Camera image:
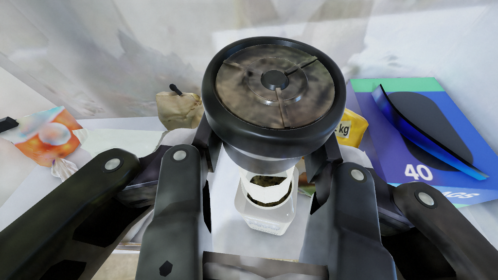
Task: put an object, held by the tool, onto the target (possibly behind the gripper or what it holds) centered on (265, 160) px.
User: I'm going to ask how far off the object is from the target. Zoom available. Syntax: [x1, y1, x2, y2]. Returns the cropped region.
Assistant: [170, 40, 380, 250]
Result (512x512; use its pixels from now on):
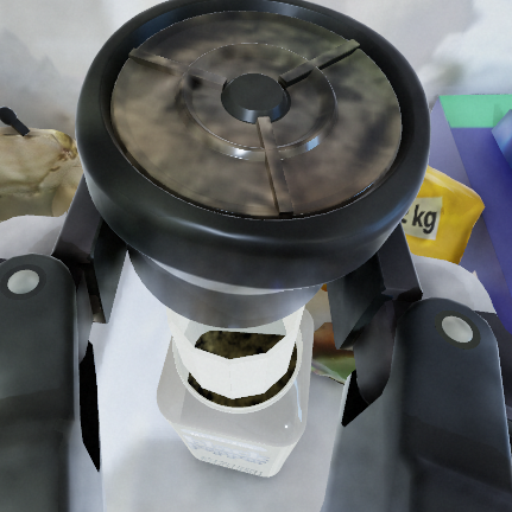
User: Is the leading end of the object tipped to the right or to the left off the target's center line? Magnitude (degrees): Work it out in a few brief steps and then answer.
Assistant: Leading end at [230, 228]
30 mm back along its center line: [249, 133]
If it were straight, that would be at [224, 120]
The difference has a component of 23.1 px to the right
At about 6.15 px/mm, that's 23.1 / 6.15 = 3.8 mm
Its top leans asin(3.8 / 30) = 7° that way, so its leading end points to the left
Answer: left, 7 degrees
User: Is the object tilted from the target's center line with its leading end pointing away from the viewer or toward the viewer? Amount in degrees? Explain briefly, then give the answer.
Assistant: Leading end at [230, 228]
30 mm back along its center line: [249, 133]
If it were straight, that would be at [224, 120]
The difference has a component of 12.8 px toward the viewer
At about 3.98 px/mm, that's 12.8 / 3.98 = 3.2 mm
Its top leans asin(3.2 / 30) = 6° that way, so its leading end points away from the viewer
Answer: away, 6 degrees
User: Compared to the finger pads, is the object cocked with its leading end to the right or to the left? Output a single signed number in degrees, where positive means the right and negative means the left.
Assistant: 1
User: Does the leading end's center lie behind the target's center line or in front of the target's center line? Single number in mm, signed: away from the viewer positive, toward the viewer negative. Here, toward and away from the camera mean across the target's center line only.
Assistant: -0.4
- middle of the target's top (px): [233, 294]
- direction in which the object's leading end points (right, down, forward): [-0.02, 0.48, 0.88]
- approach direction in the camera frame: [0.10, 0.57, 0.81]
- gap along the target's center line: 32.6 mm
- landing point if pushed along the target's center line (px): [233, 295]
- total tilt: 9 degrees
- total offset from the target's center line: 0.4 mm
